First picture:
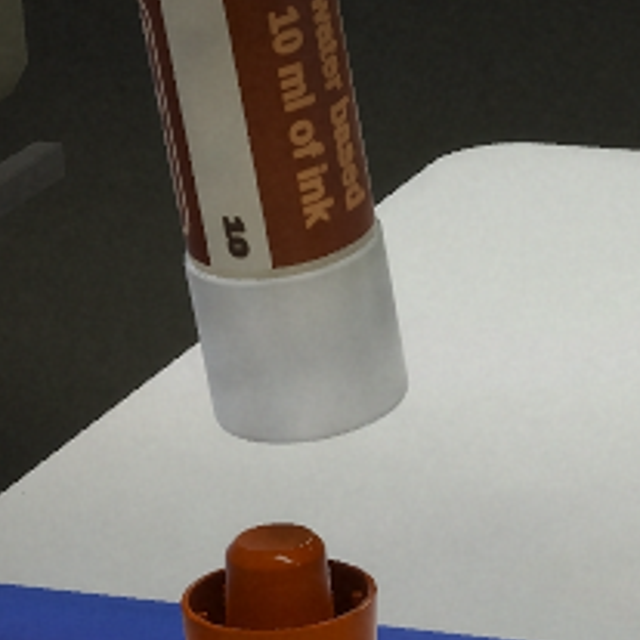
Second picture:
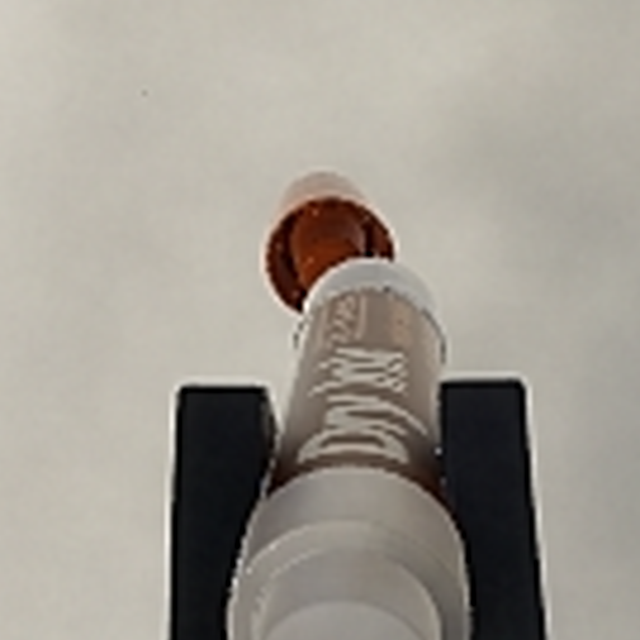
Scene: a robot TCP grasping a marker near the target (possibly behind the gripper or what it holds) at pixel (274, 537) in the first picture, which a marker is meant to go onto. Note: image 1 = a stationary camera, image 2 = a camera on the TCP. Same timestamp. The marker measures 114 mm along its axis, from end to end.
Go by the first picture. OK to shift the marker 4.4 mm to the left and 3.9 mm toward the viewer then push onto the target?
No. Tilt the marker's back end 6° to the right and 4° away from the viewer, pivoting on its leading end. Then make that move, and slide it straight on.
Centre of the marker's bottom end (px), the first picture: (312, 400)
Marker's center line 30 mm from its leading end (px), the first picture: (256, 97)
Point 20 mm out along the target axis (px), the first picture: (258, 331)
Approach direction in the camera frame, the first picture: [0.05, 0.94, 0.33]
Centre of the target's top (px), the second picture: (332, 272)
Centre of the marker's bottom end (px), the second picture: (371, 325)
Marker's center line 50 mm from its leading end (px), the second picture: (362, 445)
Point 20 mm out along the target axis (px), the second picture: (340, 318)
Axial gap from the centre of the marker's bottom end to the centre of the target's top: 11.5 mm
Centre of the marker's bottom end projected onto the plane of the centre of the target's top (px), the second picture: (365, 298)
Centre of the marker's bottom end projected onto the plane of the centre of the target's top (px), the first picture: (320, 518)
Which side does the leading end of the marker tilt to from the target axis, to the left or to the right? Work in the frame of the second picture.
Right
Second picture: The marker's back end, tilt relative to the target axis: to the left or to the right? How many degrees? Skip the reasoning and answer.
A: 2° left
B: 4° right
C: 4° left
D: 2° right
C
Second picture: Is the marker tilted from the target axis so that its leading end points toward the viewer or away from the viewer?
Away
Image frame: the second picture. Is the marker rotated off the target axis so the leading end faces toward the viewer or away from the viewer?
Away
